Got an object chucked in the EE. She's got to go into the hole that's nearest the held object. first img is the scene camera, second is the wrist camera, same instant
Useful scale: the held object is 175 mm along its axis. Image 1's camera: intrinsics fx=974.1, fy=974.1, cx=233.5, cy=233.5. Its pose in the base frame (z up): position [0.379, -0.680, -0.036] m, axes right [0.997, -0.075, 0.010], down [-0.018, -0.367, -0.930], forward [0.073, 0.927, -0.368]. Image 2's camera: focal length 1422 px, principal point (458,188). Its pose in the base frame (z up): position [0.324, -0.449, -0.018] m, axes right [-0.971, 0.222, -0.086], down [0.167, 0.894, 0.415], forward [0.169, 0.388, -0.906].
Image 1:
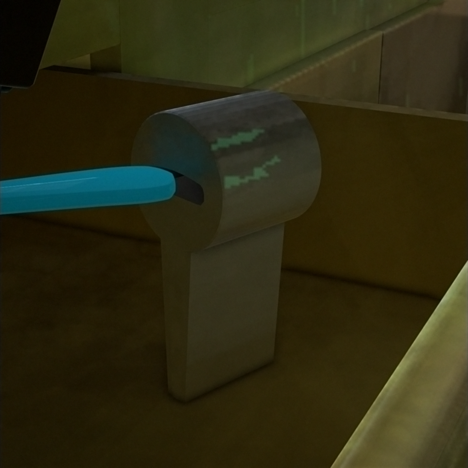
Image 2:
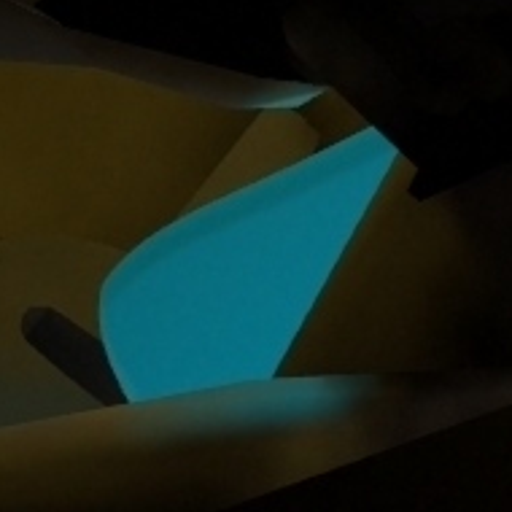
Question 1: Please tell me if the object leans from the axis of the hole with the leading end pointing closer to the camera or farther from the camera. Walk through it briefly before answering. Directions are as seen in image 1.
If it were straight, the object would be seen about 53° from end-on
It's seen about 68° from end-on
Its back end leans 68 - 53 = 15° farther from the camera, so its leading end points closer to the camera
Answer: Closer

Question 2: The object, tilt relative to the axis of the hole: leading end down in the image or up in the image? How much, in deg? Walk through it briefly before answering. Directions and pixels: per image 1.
Leading end at (171,179)
50 mm back along its center line: (16,194)
If it were straight, that would be at (38,216)
The difference has a component of 27.5 px up in the image
At about 3.42 px/mm, that's 27.5 / 3.42 = 8.0 mm
Its back end leans asin(8.0 / 50) = 9° that way, so its leading end points down in the image
Answer: Down, 9°

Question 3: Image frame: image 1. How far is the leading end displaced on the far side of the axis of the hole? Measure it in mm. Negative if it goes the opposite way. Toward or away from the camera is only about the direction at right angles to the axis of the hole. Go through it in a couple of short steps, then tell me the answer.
Image 1: leading end at (171,179), hole at (174,183)
Image 2: leading end at (139,394), hole at (140,398)
Let g be the gap along the axis, d the offset away from image 1's camera, and s the offset downward in image 1
s ≈ -1.4 mm
In image 1 it looks 0.6 mm out along the axis: 0.79 g + 0.61 d = 0.6
In image 2 it looks -0.4 mm across the axis (right is positive): 0.86 d - 0.51 s = -0.4
Solving: g = 1.8 mm, d = -1.3 mm
Answer: -1.3
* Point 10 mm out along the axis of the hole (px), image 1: (150,189)
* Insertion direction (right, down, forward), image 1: [0.73, -0.25, 0.64]
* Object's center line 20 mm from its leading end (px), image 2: (295,306)
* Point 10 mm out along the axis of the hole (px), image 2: (194,334)
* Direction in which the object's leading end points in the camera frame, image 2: [-0.82, 0.47, 0.34]
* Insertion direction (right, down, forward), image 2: [-0.61, 0.69, 0.38]
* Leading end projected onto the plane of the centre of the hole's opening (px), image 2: (130,405)
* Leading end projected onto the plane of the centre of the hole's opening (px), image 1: (175,178)
